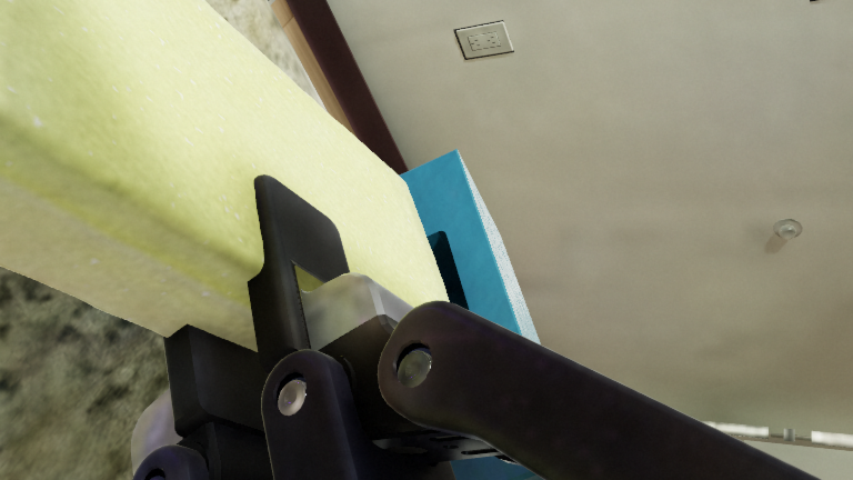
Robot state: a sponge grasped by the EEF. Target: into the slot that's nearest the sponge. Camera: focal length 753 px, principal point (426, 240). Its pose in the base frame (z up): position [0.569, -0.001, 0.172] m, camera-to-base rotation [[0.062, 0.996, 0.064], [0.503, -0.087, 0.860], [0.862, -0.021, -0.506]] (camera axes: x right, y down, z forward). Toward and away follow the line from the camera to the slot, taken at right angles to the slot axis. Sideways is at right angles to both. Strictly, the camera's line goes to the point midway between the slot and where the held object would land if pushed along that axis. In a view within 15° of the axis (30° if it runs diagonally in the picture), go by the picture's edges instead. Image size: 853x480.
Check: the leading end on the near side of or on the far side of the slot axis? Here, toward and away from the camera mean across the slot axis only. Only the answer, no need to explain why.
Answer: far side
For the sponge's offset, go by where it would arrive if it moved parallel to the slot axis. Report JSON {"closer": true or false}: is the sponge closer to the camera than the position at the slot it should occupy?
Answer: {"closer": false}
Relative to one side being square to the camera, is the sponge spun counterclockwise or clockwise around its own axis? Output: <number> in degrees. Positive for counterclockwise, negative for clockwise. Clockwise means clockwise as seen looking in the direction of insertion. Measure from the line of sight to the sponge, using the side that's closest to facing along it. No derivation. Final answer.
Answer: -31
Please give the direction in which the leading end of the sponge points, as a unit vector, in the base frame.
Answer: [0.50, 0.86, 0.05]
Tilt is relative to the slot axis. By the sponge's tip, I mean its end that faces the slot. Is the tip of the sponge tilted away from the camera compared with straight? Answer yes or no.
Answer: yes
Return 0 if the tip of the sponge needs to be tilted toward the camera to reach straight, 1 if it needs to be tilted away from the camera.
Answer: 0
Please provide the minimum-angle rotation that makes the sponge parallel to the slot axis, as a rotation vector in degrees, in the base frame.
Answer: [-2, 2, -16]
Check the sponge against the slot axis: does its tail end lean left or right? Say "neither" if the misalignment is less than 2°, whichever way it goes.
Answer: left
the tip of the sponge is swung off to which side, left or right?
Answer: right
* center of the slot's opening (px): (428, 331)
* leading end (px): (408, 300)
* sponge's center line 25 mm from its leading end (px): (350, 259)
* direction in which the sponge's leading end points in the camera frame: [0.51, 0.42, 0.75]
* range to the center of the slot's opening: 19.6 cm
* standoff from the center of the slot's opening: 11 mm
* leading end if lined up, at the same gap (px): (410, 304)
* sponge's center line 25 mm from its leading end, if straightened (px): (363, 234)
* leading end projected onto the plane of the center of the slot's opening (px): (426, 326)
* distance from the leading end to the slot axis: 2 mm
